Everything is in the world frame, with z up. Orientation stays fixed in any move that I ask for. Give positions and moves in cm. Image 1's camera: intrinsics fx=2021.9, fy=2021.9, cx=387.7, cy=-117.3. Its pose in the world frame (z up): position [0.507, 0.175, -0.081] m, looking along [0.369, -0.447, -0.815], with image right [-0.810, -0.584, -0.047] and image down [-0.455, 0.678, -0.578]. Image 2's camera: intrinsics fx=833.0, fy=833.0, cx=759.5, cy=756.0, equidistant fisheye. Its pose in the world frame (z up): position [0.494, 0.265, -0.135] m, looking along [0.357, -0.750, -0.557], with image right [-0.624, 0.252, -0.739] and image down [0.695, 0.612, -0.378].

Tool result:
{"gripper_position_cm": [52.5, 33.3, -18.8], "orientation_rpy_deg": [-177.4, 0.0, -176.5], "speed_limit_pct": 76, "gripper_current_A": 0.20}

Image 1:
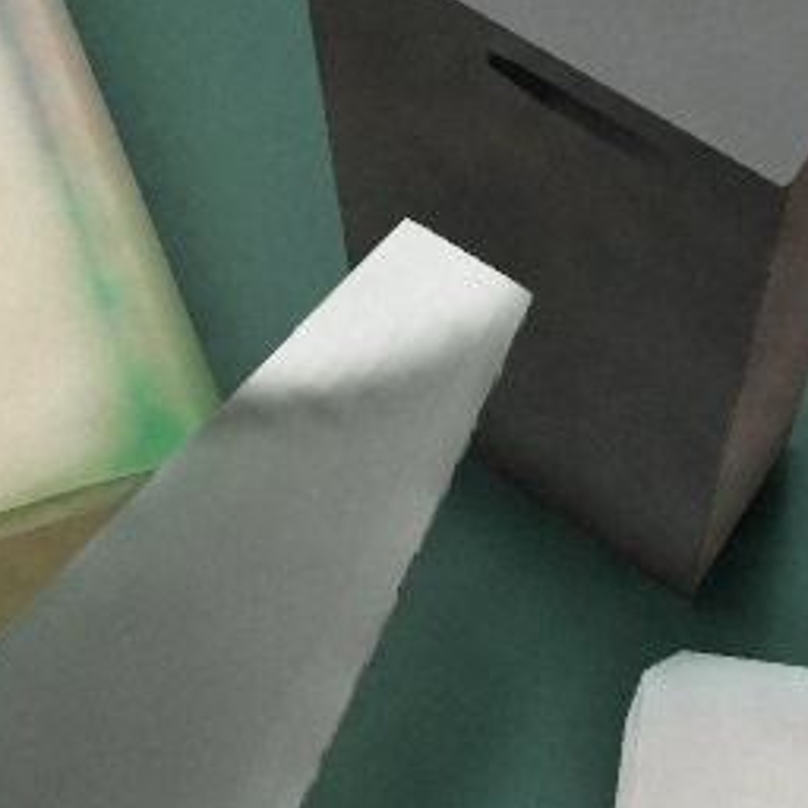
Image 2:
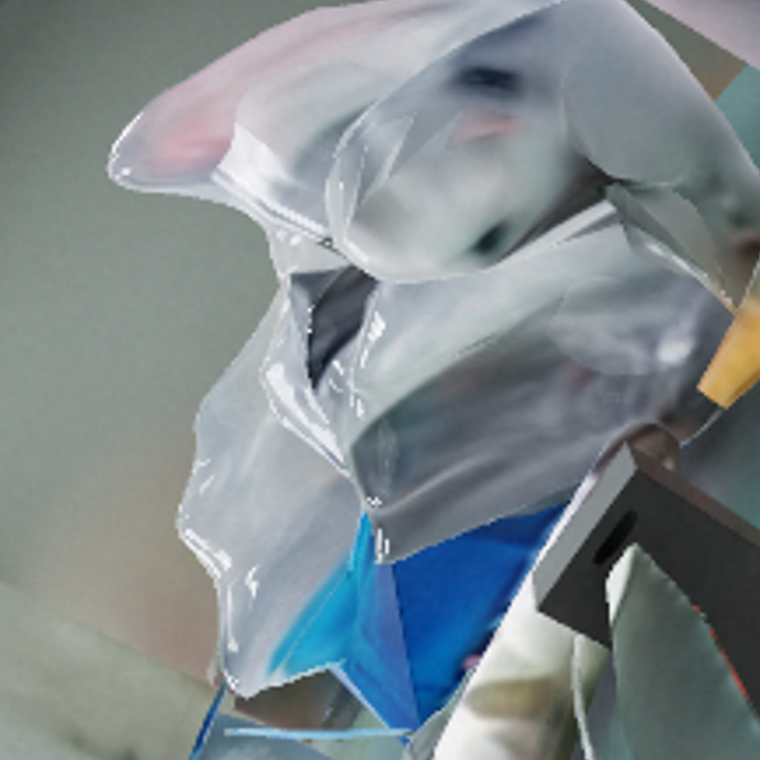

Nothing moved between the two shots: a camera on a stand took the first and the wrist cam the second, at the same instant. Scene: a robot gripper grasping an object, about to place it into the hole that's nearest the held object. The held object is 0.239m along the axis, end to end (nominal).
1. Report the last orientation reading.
[-177.4, 0.0, -176.5]
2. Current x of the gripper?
52.5
